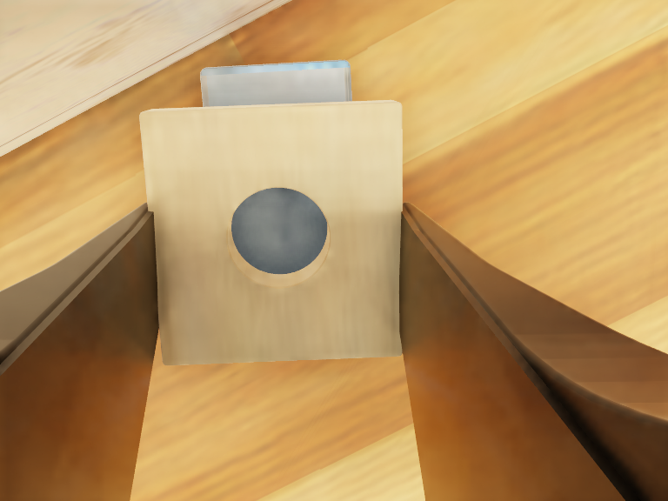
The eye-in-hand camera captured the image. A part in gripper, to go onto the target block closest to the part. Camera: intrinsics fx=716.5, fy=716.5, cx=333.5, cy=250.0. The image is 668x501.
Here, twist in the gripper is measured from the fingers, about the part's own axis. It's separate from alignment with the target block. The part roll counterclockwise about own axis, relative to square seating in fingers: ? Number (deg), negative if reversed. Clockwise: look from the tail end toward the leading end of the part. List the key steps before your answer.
Across its leading end, its midline runs from (159, 233) to (395, 224)
Square in the fingers, that would run from (159, 228) to (395, 228)
So it's rolled about 2° counterclockwise
Answer: 2

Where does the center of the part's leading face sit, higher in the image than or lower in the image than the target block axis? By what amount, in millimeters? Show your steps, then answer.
Leading end at (278, 228), target block at (285, 217)
Gap along the axis ≈ 14.9 mm
Pushed straight on, it lands at (281, 215)
Its miss has a component of 1.7 px up in the image
Scale that way ≈ 4.87 px/mm
Offset = 1.7 / 4.87 = 0.3 mm
Answer: higher, 0.3 mm

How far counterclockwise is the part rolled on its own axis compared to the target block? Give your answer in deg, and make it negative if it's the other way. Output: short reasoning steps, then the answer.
Across its leading end, its midline runs from (159, 233) to (395, 224)
Matched to the target block, that would run from (160, 236) to (395, 220)
So it's rolled about 2° clockwise
Answer: -2
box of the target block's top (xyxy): [197, 58, 366, 364]
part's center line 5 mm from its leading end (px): (278, 234)
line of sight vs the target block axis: 9 deg
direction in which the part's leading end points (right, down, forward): [-0.06, -0.24, 0.97]
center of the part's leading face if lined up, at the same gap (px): (283, 230)
